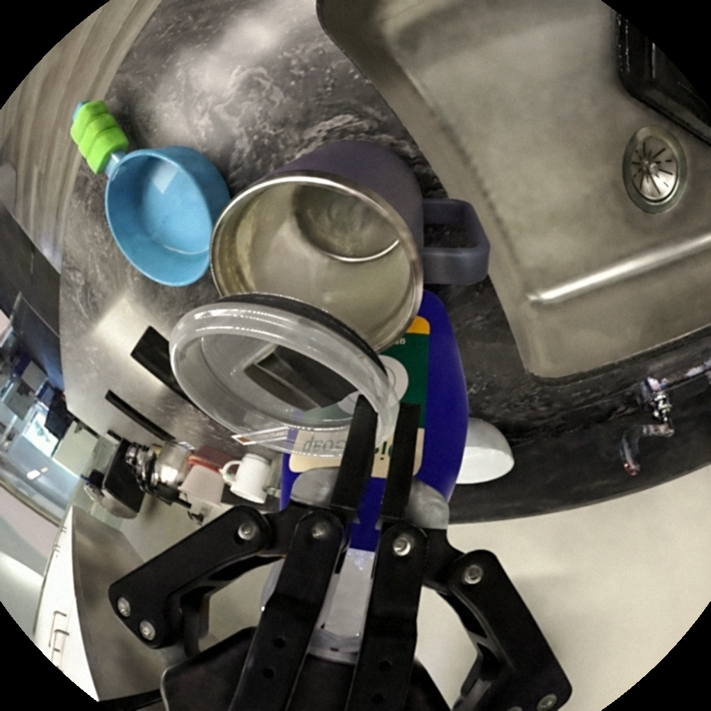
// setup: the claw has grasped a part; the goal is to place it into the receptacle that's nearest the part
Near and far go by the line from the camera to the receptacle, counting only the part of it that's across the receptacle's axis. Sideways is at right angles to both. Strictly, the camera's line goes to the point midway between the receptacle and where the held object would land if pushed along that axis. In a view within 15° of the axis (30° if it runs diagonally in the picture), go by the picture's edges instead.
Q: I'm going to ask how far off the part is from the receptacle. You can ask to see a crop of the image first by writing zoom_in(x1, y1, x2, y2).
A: zoom_in(90, 120, 500, 530)
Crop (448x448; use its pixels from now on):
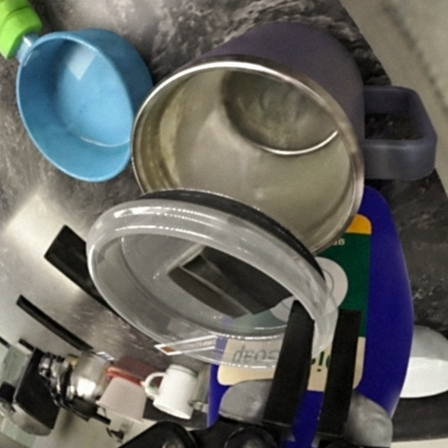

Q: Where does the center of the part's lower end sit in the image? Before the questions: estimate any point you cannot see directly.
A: [216, 272]

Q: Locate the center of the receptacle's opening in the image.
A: [235, 183]

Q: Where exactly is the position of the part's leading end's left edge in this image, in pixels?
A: [120, 228]

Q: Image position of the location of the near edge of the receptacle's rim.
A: [285, 84]

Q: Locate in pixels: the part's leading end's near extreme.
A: [254, 201]

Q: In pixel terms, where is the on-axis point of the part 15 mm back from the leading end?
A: [202, 307]

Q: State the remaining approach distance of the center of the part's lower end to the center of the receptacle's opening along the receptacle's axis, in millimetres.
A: 24.6 mm

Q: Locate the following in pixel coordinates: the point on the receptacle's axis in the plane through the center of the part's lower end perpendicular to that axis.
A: [210, 229]

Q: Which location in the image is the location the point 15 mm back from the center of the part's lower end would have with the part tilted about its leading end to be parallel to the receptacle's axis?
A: [202, 307]

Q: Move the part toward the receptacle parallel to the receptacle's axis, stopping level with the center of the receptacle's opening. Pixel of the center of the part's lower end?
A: [236, 226]

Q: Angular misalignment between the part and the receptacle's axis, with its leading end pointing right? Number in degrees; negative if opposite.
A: -1

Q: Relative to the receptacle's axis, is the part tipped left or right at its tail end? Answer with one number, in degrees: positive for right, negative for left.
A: 1

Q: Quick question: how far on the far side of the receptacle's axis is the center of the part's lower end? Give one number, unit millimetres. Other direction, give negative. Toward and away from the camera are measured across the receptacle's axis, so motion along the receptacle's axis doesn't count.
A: 20.4
